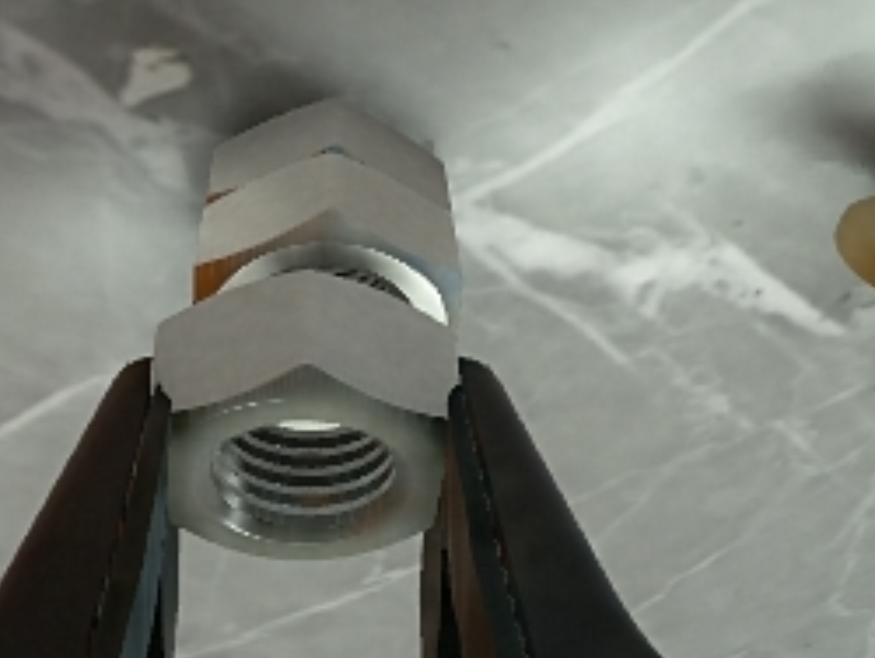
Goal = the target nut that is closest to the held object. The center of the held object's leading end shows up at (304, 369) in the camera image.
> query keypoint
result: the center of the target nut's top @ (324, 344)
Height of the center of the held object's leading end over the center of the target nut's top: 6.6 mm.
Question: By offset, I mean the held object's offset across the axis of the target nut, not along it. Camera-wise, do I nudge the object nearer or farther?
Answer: farther

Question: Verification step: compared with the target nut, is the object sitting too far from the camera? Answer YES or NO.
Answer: NO

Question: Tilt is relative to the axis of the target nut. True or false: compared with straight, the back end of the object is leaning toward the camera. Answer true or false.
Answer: false

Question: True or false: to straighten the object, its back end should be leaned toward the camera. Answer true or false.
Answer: true

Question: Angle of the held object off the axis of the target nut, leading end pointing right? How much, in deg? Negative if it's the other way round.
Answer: 0

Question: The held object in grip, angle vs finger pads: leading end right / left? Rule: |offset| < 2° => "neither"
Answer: neither
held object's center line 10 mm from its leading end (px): (302, 467)
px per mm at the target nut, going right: 11.4
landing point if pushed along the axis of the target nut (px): (305, 321)
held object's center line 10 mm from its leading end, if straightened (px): (302, 451)
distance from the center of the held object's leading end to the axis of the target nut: 3 mm
